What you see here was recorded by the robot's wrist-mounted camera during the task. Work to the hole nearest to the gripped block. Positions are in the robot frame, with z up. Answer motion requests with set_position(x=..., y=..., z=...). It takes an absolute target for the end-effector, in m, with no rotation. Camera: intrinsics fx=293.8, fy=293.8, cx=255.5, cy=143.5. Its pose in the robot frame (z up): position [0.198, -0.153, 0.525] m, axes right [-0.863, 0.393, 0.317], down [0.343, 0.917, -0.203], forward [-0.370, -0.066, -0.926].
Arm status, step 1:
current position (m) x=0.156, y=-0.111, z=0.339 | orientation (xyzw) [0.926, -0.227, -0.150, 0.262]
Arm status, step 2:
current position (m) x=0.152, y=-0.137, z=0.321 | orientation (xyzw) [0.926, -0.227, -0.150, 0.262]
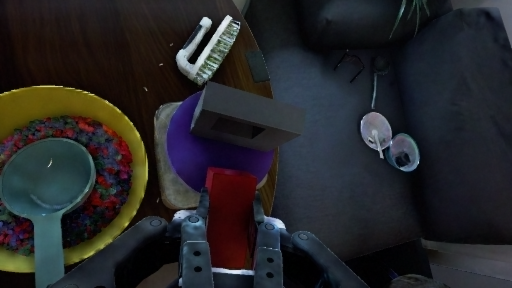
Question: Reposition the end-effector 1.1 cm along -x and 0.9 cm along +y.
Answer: set_position(x=0.141, y=-0.128, z=0.321)
